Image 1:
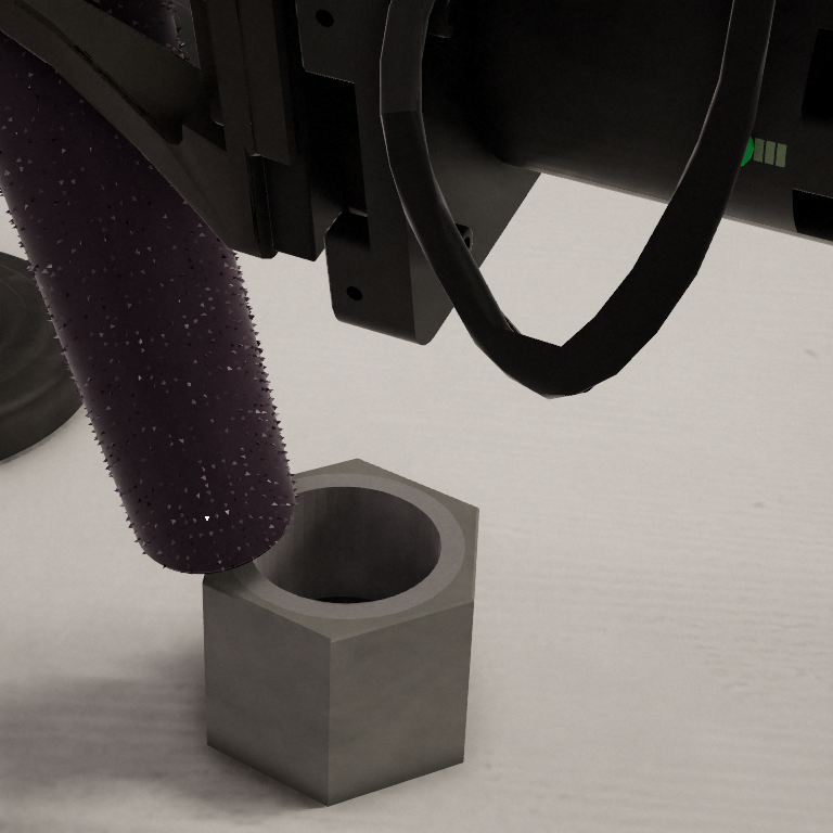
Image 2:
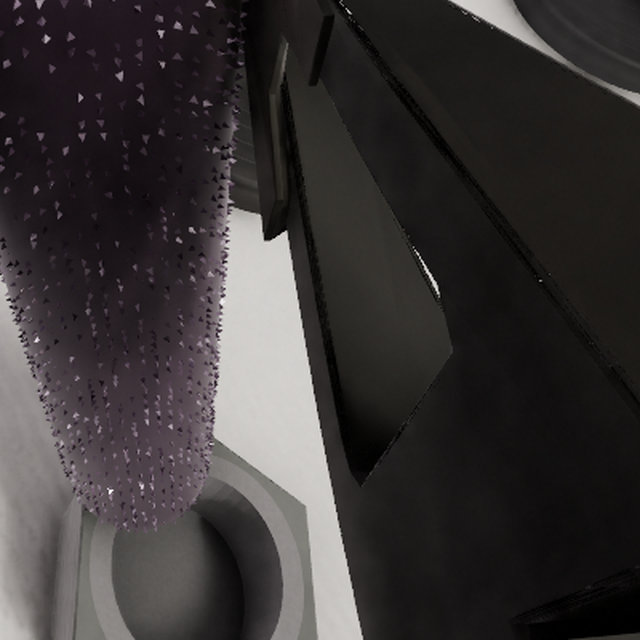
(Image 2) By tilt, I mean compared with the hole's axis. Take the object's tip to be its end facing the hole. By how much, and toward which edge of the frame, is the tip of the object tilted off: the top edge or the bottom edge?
5° toward the bottom edge
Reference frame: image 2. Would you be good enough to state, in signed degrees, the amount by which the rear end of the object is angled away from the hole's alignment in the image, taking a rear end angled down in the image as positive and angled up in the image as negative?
-5°
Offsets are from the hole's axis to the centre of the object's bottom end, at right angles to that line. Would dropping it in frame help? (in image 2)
Yes
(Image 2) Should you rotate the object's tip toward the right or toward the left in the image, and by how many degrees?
Toward the left, 14°
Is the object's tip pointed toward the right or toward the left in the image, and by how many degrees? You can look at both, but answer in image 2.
Toward the right, 14°
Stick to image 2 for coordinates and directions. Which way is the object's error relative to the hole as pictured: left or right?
Left
